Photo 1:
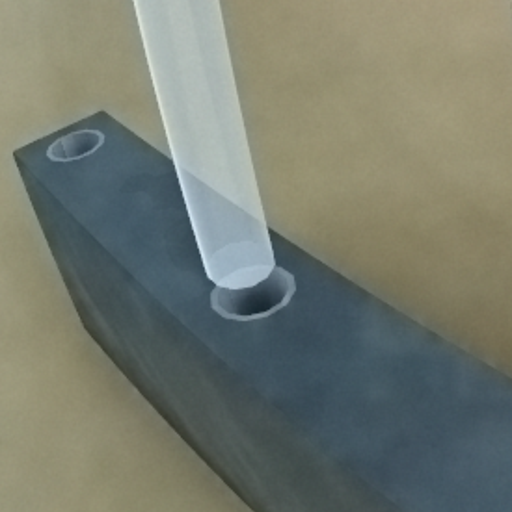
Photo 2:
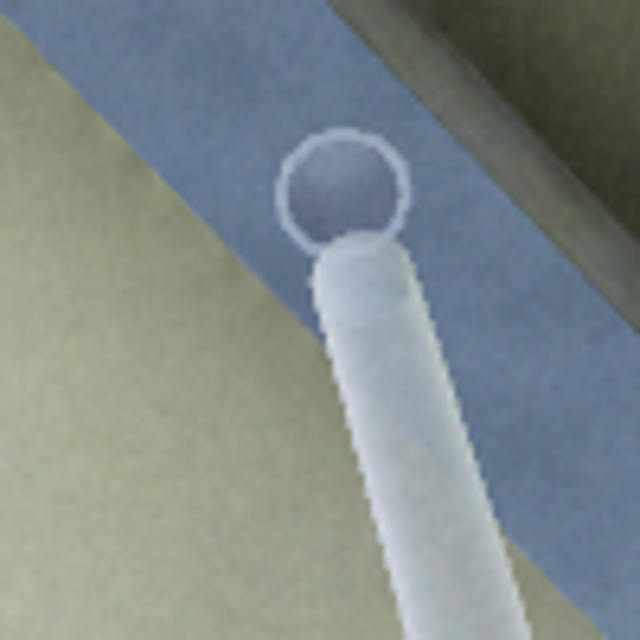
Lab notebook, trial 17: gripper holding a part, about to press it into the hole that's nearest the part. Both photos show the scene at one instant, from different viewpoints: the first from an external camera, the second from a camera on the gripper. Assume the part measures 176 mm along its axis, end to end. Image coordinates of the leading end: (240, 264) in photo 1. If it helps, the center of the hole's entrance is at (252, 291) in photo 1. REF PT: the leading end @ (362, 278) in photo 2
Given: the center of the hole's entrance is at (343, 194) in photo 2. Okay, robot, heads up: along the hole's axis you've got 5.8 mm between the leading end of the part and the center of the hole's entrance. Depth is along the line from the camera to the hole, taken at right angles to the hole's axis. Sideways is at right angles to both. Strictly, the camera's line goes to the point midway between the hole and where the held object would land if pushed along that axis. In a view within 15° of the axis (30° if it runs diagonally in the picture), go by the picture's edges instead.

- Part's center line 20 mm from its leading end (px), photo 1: (189, 59)
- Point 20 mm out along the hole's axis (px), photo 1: (195, 97)
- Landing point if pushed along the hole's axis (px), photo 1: (256, 315)
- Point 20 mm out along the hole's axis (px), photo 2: (360, 293)
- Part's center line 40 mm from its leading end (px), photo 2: (451, 578)
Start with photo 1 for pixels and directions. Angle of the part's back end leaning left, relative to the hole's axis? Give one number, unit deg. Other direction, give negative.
-2
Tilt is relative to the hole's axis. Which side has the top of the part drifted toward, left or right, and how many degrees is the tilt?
Right, 2°
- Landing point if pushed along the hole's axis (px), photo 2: (357, 250)
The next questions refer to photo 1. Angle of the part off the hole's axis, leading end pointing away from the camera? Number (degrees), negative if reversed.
7
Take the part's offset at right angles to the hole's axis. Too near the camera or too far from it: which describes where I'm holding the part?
Too near the camera.
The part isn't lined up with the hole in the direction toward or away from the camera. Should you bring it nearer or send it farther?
Farther
